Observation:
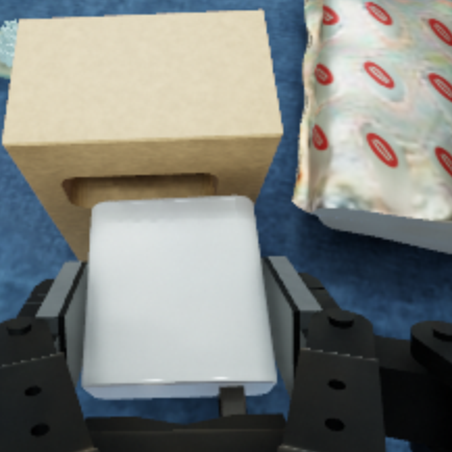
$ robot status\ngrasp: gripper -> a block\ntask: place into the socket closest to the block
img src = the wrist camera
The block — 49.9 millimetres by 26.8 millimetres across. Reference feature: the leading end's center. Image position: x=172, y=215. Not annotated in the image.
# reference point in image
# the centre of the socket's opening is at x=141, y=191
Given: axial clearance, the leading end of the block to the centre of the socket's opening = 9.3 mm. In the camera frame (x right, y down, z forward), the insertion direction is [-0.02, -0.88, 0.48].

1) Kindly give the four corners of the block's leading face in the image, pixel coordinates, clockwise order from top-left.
x=88, y=200, x=254, y=192, x=247, y=228, x=102, y=235

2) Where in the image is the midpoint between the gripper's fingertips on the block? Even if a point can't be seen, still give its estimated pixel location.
x=175, y=296

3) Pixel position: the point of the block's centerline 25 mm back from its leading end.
x=175, y=293

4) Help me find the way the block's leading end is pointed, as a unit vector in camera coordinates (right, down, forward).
[-0.02, -0.82, 0.57]

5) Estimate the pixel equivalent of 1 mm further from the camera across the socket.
1.1

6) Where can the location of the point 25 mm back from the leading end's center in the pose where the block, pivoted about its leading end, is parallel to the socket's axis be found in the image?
x=175, y=295

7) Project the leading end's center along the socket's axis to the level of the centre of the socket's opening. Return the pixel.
x=171, y=188

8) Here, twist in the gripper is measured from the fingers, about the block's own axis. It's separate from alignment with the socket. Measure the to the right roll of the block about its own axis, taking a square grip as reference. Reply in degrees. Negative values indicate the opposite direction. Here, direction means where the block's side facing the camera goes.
-2

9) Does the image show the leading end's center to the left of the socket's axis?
no

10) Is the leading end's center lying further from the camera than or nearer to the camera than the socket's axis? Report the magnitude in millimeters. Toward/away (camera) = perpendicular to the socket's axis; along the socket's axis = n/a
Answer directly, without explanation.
nearer, 2.0 mm

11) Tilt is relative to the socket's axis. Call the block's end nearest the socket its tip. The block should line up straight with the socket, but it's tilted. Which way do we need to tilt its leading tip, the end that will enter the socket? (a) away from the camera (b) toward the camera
b

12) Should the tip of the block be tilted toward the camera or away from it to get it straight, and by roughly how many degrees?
Toward the camera, 6°

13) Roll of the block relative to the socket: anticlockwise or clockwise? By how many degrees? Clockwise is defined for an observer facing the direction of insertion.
anticlockwise, 2°
